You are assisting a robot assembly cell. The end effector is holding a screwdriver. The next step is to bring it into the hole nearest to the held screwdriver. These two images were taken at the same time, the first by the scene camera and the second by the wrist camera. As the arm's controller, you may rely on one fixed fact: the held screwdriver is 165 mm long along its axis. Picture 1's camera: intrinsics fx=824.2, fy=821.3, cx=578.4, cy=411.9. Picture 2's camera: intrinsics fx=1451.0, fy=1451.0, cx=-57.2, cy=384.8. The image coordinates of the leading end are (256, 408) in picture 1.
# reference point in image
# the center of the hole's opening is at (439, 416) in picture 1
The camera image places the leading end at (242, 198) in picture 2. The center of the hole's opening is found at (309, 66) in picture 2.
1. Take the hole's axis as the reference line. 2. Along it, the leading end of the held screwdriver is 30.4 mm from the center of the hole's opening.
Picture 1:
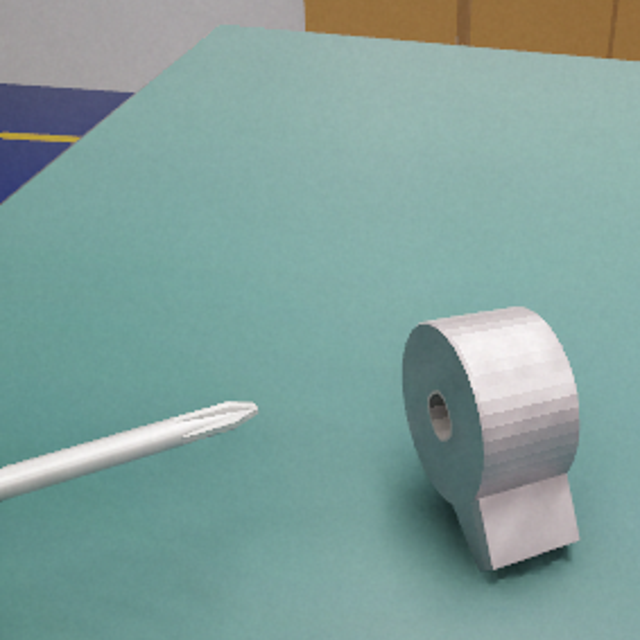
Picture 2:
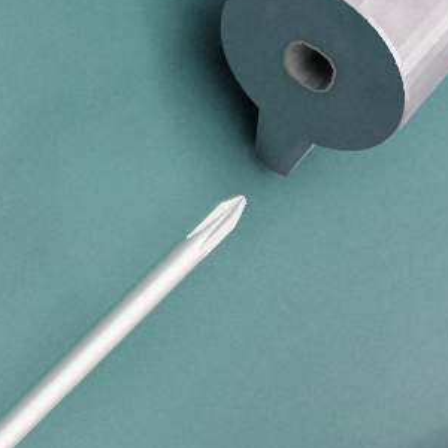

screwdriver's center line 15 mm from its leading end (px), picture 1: (148, 440)
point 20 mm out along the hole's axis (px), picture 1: (326, 441)
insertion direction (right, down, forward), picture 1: [0.83, -0.21, 0.52]
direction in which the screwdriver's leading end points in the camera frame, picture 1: [0.83, -0.31, 0.46]
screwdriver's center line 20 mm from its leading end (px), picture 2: (147, 291)
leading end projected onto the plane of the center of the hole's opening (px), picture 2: (360, 66)
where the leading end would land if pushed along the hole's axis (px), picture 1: (444, 371)
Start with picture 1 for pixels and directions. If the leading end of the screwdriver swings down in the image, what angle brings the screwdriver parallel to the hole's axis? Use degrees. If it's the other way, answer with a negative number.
+6
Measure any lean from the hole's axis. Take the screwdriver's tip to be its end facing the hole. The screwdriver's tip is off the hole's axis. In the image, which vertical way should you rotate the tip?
Down
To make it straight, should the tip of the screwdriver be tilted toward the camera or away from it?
The tip should be tilted 4° away from the camera.
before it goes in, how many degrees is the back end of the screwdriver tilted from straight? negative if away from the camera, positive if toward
-4°
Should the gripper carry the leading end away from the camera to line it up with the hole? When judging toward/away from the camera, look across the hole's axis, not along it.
yes
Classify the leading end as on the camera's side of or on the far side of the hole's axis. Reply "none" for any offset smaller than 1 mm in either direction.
camera's side
